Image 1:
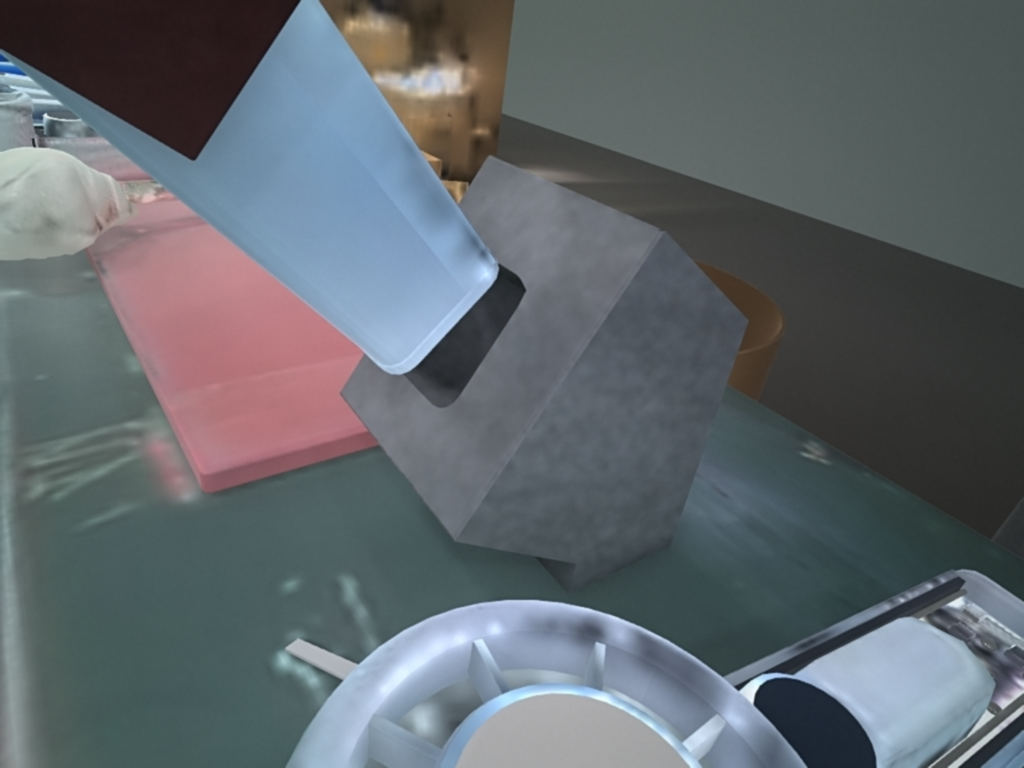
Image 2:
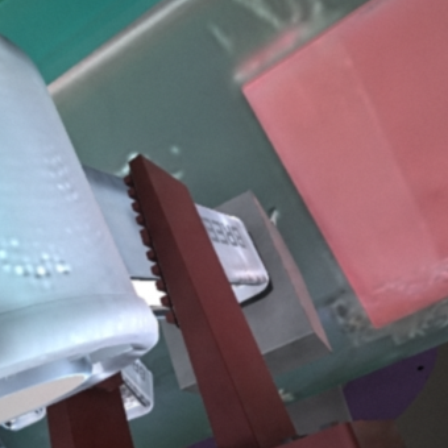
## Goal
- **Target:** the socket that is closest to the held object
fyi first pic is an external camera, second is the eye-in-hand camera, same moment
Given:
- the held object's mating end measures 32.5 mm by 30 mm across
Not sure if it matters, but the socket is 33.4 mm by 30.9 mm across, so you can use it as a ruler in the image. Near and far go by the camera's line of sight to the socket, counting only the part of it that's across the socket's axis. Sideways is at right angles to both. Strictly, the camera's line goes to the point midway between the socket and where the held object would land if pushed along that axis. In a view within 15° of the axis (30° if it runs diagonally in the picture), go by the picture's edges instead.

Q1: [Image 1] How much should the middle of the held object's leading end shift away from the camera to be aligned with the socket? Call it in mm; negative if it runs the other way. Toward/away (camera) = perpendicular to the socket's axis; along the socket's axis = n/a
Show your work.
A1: Image 1: leading end at (414, 292), socket at (451, 322)
Image 2: leading end at (223, 266), socket at (228, 273)
Let g be the gap along the axis, d the offset away from image 1's camera, and s the offset downward in image 1
s ≈ -1.7 mm
In image 1 it looks 9.8 mm out along the axis: 0.78 g + 0.63 d = 9.8
In image 2 it looks -1.0 mm across the axis (down is positive): -0.96 d - 0.27 s = -1.0
Solving: g = 11.3 mm, d = 1.5 mm
Final answer: -1.5
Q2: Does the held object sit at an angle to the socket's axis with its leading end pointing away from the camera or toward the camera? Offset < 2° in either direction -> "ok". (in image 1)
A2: away
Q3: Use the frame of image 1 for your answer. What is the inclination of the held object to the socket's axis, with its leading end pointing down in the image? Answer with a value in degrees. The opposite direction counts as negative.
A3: 13
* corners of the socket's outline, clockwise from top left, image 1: (456, 236), (532, 284), (445, 417), (383, 353)
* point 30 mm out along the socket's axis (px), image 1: (343, 263)
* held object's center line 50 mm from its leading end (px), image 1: (247, 112)
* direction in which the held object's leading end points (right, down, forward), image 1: [0.37, 0.42, 0.83]
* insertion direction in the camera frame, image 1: [0.62, 0.30, 0.72]
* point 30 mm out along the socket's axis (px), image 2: (200, 247)
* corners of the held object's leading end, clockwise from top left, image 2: (177, 248), (238, 211), (274, 285), (209, 319)
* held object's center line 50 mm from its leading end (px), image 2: (160, 258)
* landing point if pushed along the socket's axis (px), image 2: (232, 275)
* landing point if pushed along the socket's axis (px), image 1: (451, 313)
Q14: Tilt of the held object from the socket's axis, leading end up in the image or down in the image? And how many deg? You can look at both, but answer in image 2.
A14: up, 16°
